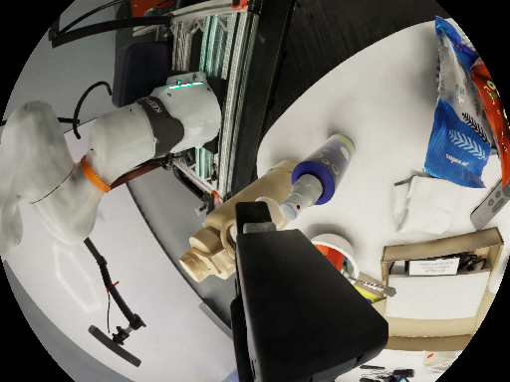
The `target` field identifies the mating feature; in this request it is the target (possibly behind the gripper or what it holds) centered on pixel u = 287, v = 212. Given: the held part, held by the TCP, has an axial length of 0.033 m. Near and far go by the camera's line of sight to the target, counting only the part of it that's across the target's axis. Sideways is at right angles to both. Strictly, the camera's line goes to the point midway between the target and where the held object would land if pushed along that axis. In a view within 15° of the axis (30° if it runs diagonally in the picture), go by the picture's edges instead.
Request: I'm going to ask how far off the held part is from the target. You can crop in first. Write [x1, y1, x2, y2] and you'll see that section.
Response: [230, 140, 330, 240]
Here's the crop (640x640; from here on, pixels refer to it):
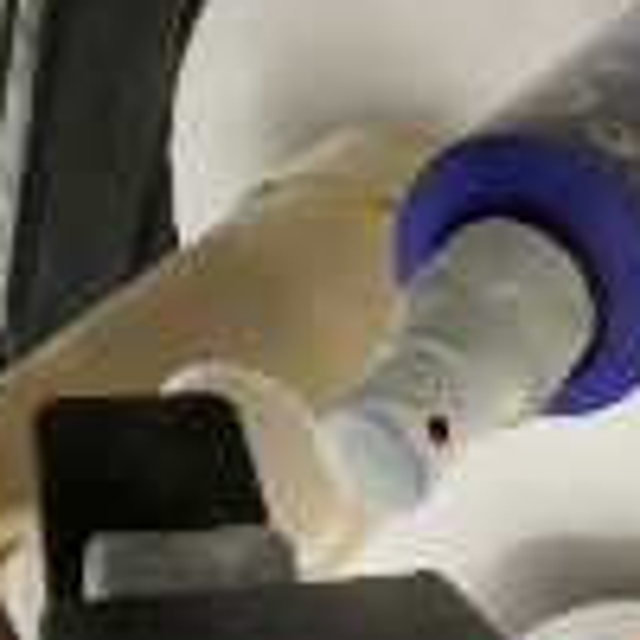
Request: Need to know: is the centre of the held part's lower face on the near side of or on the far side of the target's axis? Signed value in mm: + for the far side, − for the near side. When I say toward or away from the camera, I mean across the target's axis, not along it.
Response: -3.8
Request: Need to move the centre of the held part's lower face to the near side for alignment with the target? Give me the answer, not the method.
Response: no
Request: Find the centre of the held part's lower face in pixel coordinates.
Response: (251, 462)
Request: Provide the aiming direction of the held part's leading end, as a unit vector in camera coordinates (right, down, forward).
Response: [0.60, -0.47, 0.65]
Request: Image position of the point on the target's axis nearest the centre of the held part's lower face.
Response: (301, 538)
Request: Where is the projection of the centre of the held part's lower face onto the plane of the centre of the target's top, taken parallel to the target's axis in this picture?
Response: (325, 391)
